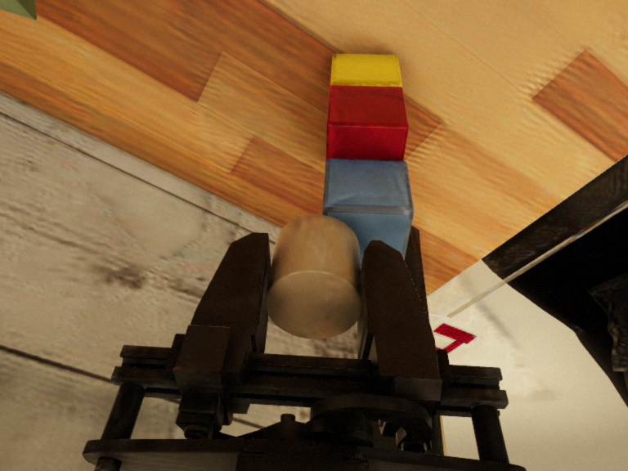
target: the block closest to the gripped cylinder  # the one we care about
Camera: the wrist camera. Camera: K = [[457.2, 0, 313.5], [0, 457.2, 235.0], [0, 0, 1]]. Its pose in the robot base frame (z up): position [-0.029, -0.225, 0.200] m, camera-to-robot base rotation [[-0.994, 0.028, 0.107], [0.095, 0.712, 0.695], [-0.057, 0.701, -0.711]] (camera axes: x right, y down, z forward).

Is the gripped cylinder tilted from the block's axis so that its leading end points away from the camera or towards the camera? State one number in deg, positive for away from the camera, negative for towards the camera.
+8
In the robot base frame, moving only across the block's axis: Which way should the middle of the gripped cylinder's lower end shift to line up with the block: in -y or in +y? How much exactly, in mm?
0.7 mm -y
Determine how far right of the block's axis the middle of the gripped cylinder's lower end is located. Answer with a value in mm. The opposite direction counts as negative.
-16.6
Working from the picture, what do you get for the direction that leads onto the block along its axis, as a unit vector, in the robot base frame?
[0.00, 0.00, -1.00]
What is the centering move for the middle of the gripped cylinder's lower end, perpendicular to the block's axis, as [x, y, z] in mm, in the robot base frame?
[-16.7, -0.7, 0.0]
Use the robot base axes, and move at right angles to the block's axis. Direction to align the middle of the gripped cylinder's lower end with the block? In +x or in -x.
-x
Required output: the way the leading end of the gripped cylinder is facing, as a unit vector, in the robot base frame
[0.02, 0.13, -0.99]
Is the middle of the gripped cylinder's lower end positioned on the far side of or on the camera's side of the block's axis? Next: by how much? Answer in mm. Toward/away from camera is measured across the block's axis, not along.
1.8 mm to the far side
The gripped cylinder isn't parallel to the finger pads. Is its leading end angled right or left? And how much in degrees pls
0°
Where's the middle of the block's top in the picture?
[365, 240]
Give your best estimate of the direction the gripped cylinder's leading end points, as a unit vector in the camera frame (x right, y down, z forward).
[0.05, -0.60, 0.80]
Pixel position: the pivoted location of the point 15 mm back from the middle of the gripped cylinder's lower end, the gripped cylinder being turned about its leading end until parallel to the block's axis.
[315, 281]
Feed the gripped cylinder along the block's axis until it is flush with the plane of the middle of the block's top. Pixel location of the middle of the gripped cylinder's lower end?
[317, 243]
